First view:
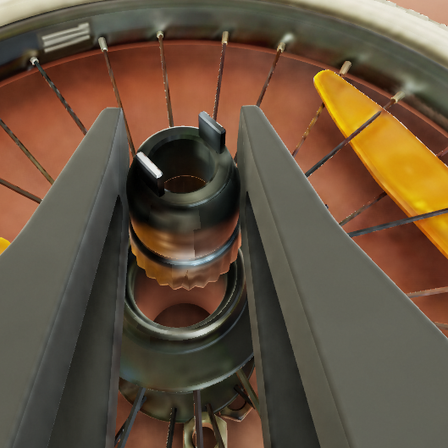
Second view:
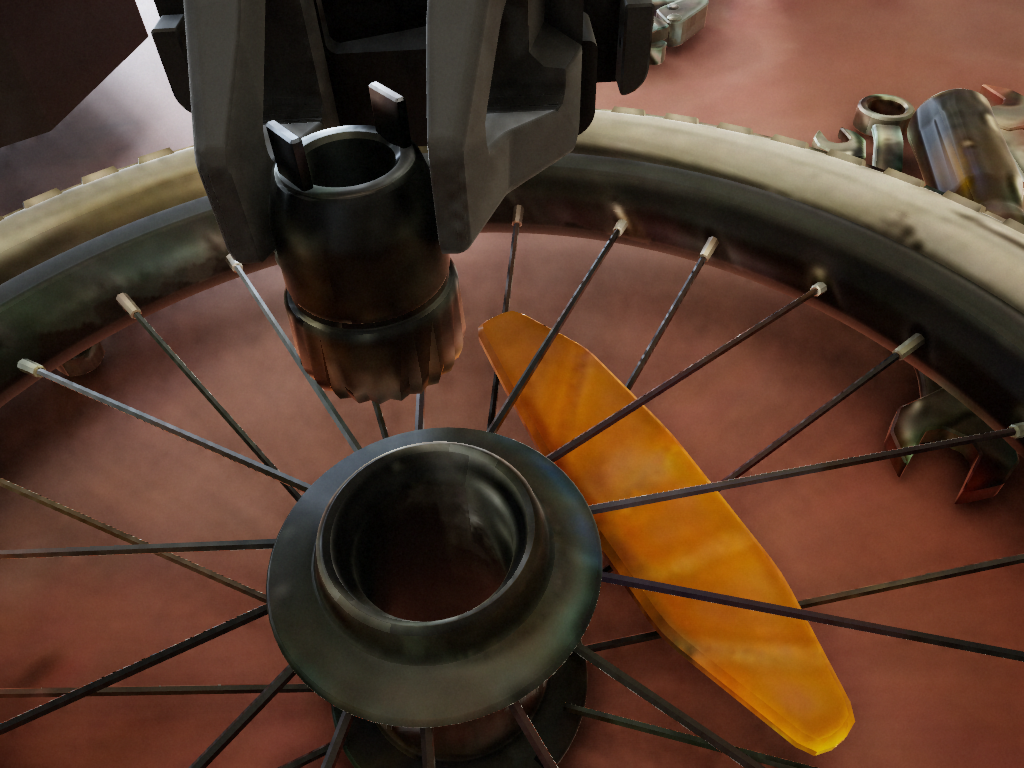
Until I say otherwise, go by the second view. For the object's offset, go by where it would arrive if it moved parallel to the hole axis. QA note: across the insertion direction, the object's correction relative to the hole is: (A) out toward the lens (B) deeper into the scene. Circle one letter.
A
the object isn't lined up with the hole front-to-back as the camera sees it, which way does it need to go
forward, toward the camera
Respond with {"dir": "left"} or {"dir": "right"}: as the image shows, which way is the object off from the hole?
{"dir": "left"}
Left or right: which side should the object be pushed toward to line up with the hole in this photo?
right
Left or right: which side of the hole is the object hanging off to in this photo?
left
